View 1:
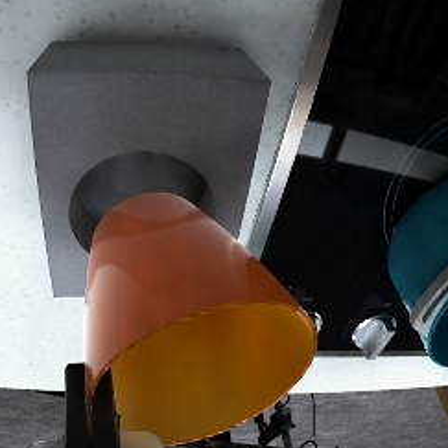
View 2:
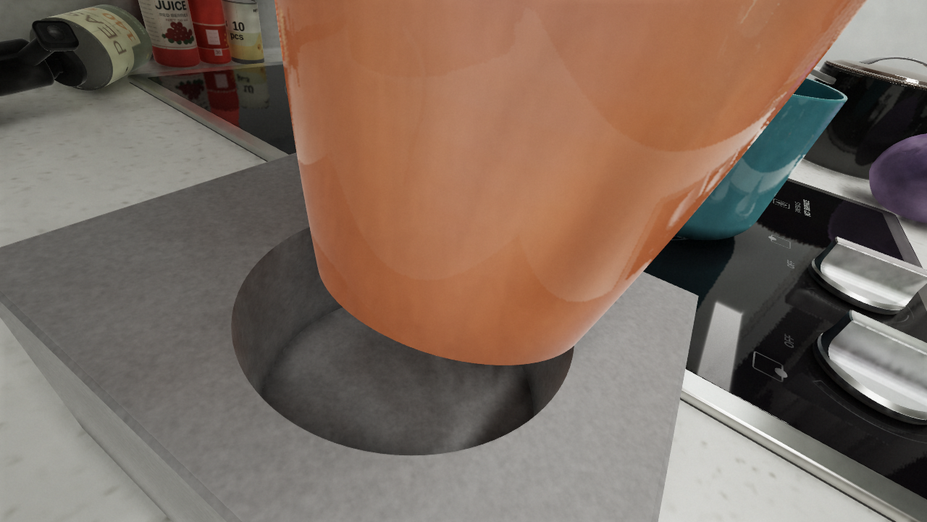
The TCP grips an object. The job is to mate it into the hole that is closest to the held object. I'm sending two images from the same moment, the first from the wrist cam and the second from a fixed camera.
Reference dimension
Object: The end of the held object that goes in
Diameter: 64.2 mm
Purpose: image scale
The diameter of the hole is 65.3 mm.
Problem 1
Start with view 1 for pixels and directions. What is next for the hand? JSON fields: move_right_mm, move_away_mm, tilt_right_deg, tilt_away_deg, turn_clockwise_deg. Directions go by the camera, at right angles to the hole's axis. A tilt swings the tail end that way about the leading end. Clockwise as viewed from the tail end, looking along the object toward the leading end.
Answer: {"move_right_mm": -1.9, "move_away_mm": -7.2, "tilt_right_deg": -13, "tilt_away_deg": 0, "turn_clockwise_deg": 0}
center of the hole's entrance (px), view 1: [142, 216]
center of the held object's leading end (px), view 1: [147, 239]
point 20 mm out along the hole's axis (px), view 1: [143, 245]
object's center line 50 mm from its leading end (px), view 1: [182, 322]
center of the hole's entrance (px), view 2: [414, 295]
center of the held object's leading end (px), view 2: [455, 277]
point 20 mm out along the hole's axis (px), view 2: [424, 210]
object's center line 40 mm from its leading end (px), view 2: [522, 47]
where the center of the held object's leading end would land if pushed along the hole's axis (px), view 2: [450, 305]
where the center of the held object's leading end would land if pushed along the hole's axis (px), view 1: [147, 229]
